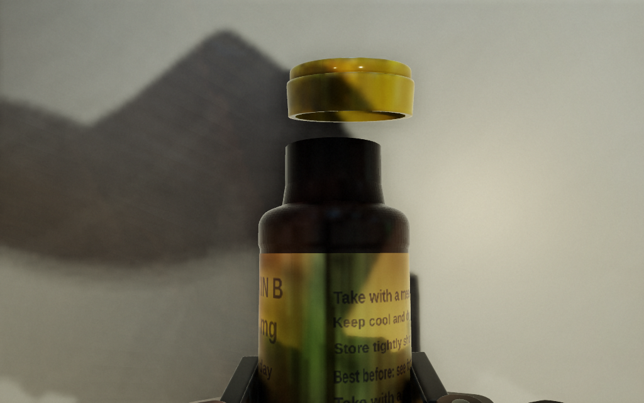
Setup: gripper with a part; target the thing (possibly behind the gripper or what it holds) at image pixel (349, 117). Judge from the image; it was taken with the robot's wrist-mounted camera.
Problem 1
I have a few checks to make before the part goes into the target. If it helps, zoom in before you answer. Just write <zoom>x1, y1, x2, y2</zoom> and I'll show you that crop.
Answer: <zoom>130, 23, 510, 403</zoom>
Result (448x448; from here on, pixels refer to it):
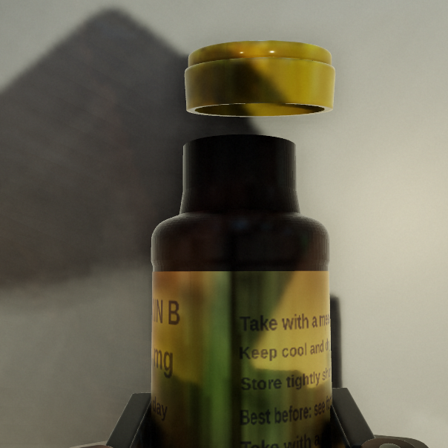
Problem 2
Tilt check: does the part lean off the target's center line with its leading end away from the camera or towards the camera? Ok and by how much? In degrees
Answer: Away, 11.0 degrees
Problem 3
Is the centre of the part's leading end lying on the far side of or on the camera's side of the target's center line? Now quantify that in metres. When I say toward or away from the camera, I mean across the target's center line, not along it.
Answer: Can't tell exactly from this view: probably between 0.000 m and 0.012 m to the far side. A closer look or another angle would help.
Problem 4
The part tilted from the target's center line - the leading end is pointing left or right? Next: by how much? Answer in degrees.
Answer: Left, 0.5 degrees
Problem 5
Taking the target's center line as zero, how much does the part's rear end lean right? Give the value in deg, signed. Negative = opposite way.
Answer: 0.5
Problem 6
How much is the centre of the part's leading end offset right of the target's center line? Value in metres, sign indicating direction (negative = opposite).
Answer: -0.006
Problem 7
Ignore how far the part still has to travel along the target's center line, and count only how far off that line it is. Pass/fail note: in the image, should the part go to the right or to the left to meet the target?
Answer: To the right
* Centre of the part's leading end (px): (239, 148)
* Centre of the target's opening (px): (259, 110)
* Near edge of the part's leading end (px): (238, 134)
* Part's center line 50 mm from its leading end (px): (240, 326)
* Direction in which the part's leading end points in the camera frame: [0.00, -0.99, 0.11]
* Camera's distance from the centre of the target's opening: 15.7 cm
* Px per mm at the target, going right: 3.6
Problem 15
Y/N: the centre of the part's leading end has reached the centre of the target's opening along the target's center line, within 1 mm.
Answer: No
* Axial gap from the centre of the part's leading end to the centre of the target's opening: 0.010 m
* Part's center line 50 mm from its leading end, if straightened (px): (239, 320)
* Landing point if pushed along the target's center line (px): (239, 111)
